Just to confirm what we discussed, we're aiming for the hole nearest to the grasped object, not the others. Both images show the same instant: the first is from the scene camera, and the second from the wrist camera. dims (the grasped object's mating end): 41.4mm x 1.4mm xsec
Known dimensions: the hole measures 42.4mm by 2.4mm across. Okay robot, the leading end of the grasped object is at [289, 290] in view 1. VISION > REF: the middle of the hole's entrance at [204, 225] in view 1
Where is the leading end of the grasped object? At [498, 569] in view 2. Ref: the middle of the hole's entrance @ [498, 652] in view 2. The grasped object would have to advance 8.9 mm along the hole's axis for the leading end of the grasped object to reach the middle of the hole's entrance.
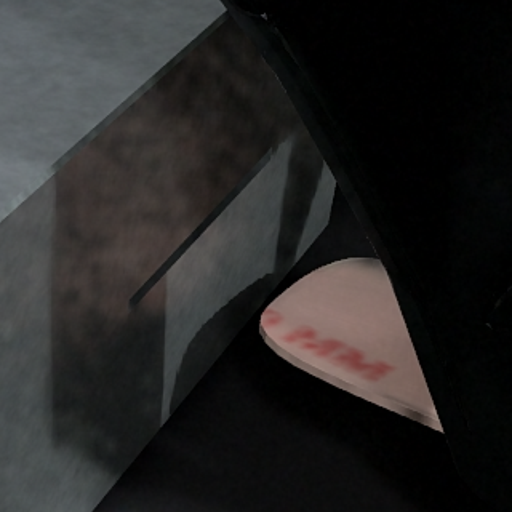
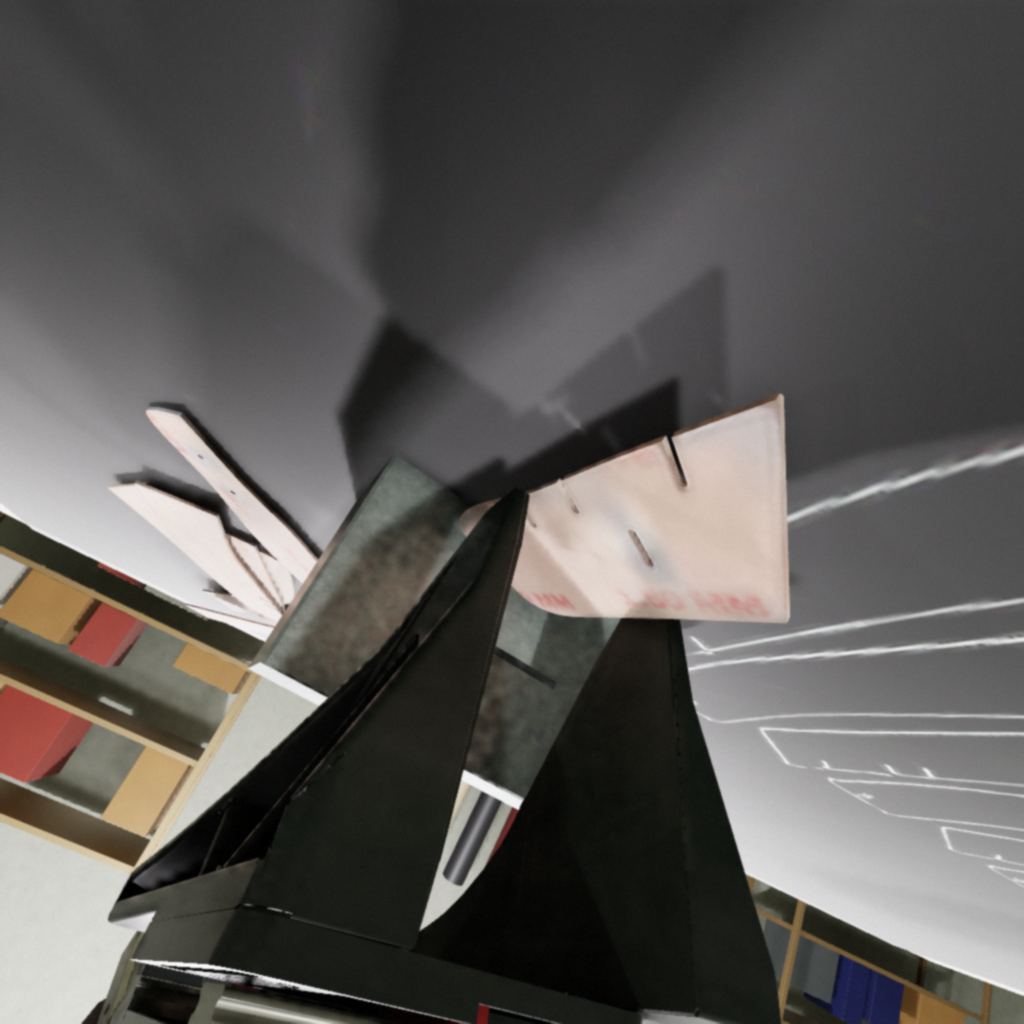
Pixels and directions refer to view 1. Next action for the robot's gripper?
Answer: Swing the grasped object's rear end 4° away from the camera, pivoting on its leading end. Turn it 12° counterclockwise, as seen from its rear end. Shift the grasped object 0.005 m up in the image and 0.023 m towards the camera. Then push it straight in.

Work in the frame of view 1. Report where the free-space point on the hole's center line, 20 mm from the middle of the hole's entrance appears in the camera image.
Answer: [337, 272]

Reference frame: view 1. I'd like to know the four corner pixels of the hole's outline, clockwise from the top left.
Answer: [272, 147], [270, 160], [128, 313], [128, 300]

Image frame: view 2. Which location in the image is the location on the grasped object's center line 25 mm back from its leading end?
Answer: [540, 559]

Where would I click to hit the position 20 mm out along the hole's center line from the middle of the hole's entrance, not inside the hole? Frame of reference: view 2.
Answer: [529, 648]

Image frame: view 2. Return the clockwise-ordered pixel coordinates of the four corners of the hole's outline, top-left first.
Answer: [440, 612], [556, 682], [553, 689], [436, 619]

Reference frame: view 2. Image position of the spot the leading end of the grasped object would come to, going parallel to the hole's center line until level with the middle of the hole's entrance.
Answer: [485, 574]

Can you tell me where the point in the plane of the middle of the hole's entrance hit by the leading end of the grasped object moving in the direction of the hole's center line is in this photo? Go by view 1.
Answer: [236, 271]

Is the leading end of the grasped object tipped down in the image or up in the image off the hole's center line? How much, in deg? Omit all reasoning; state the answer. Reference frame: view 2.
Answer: 4° up

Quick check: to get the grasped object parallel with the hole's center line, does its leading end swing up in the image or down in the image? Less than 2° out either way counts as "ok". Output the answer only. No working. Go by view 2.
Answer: down
